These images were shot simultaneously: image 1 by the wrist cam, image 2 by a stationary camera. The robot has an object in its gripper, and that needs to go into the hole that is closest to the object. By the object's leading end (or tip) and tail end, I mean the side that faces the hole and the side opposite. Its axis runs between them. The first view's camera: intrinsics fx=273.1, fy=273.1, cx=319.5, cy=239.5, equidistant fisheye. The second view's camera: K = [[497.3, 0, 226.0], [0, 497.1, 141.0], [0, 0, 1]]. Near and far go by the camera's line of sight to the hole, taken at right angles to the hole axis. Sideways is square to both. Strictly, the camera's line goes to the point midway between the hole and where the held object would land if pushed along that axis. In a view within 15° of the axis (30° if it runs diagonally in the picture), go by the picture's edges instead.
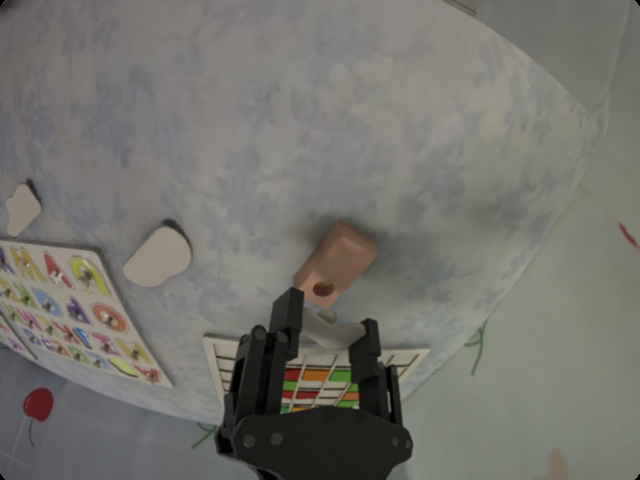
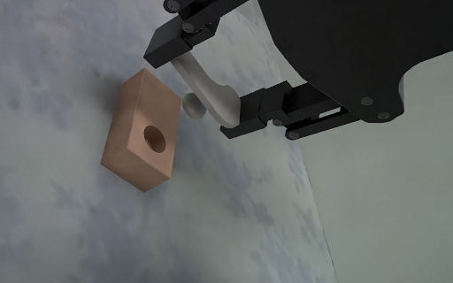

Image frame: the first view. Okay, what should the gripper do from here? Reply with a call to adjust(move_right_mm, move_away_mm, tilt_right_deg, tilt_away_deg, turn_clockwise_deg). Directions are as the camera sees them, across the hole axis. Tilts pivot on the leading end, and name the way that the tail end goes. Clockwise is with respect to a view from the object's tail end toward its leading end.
adjust(0.3, 3.8, 0, 0, 0)
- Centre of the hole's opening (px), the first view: (323, 289)
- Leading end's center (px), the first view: (325, 313)
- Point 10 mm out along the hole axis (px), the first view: (324, 300)
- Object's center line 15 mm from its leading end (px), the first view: (328, 335)
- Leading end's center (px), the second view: (187, 109)
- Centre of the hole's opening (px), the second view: (155, 139)
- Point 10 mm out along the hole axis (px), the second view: (170, 129)
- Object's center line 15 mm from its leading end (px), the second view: (213, 94)
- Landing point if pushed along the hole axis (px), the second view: (151, 131)
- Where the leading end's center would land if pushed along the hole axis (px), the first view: (322, 285)
